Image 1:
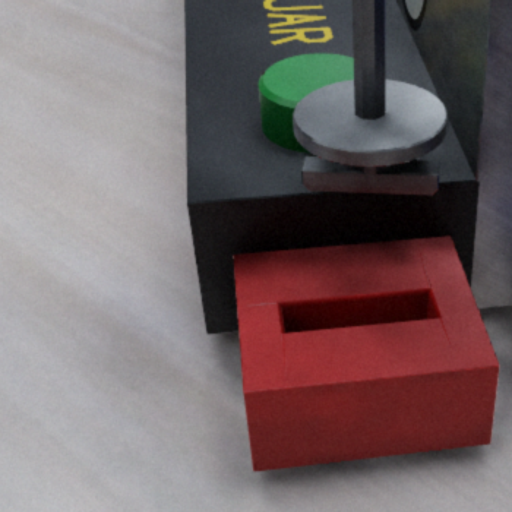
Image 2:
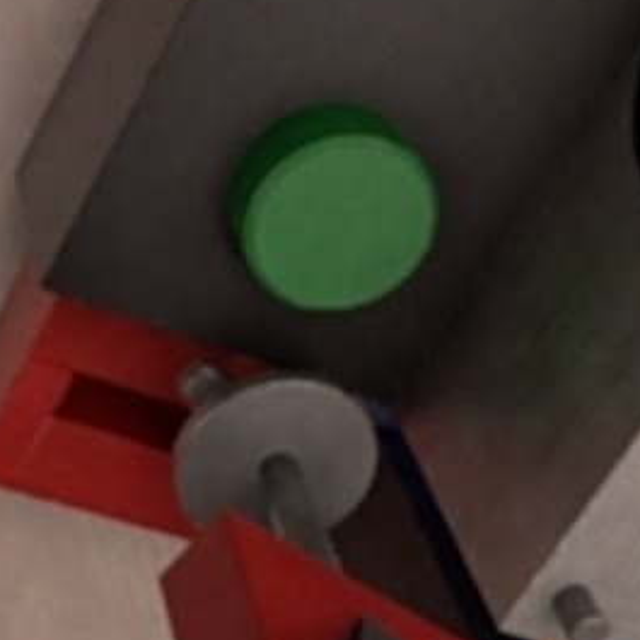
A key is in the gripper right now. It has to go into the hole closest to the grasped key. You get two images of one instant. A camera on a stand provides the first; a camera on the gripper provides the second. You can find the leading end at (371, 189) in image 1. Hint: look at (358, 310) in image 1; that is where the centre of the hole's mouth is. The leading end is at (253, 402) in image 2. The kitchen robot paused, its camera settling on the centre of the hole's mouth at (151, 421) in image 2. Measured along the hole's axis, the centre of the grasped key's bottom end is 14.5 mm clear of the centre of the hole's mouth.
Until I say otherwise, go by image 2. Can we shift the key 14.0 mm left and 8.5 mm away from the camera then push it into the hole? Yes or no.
No. Turn the key 13 deg counterclockwise, as seen from its back end. Then make that move, and push it straight in.

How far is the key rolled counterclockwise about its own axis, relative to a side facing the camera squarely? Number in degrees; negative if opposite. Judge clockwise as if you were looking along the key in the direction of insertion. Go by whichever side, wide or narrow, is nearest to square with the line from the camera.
32
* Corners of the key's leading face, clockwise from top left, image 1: (307, 180), (437, 185), (436, 198), (304, 193)
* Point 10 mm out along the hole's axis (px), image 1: (358, 263)
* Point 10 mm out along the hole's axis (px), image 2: (163, 463)
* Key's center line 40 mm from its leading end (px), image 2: (325, 597)
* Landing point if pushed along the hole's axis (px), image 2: (231, 343)
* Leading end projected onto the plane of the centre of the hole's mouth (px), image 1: (371, 256)
